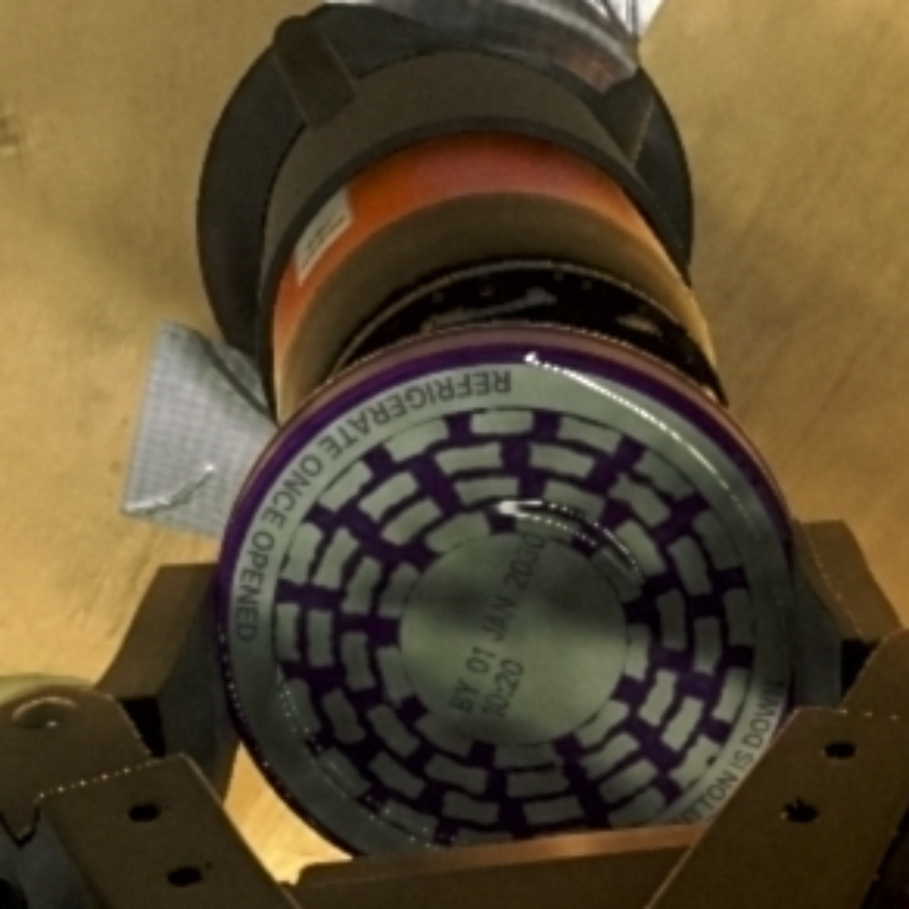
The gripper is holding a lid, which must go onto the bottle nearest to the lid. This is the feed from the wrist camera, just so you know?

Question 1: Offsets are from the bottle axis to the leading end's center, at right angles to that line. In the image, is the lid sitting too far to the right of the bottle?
No

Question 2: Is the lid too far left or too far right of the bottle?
left

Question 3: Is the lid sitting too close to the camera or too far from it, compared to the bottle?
Too close

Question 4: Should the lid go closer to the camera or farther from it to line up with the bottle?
Farther

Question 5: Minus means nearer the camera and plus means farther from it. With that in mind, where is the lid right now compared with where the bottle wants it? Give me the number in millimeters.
-12 mm

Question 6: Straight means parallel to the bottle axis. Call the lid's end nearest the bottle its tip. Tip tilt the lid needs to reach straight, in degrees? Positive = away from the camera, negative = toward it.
-10°

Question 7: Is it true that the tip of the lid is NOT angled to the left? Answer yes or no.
yes

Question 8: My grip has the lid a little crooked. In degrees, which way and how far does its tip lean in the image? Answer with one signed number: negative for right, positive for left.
-4°
